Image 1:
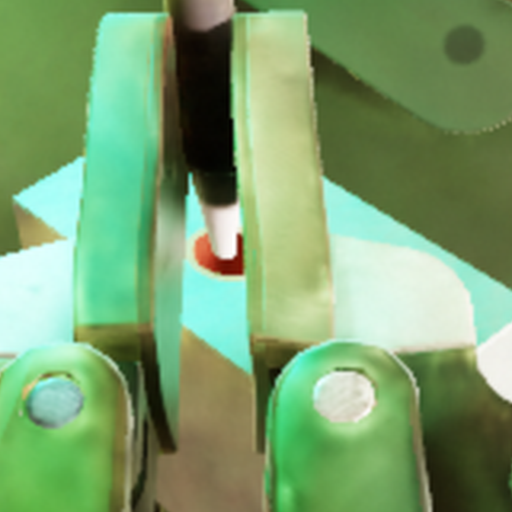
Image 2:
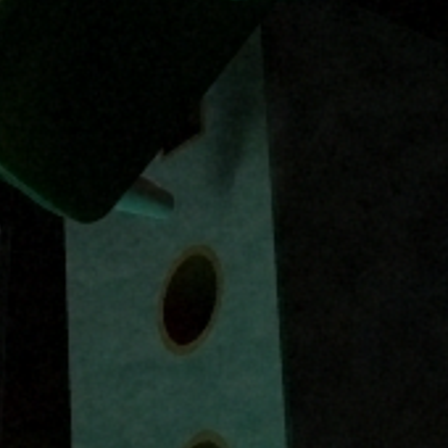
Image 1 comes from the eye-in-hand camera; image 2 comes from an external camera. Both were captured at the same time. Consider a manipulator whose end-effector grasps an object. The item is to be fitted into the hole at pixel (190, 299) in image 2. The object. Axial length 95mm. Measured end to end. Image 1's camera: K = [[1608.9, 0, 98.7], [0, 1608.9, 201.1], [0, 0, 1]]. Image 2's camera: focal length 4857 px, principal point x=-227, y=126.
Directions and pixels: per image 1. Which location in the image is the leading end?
x=224, y=253
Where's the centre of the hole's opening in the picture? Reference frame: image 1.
x=227, y=252
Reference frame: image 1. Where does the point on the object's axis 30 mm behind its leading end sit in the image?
x=200, y=21
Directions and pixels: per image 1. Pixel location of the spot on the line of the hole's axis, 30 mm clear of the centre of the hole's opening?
x=202, y=35
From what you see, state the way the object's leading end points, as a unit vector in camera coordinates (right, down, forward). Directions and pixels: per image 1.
[0.13, 0.77, 0.62]
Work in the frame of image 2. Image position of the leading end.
x=168, y=205
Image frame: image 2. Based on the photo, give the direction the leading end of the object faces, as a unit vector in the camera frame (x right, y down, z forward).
[0.81, 0.32, 0.49]
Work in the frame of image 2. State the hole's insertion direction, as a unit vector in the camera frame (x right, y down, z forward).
[0.80, 0.33, 0.50]
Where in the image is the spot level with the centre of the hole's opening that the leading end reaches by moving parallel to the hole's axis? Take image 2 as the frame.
x=220, y=227
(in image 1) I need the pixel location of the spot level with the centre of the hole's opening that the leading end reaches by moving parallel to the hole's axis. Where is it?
x=228, y=293
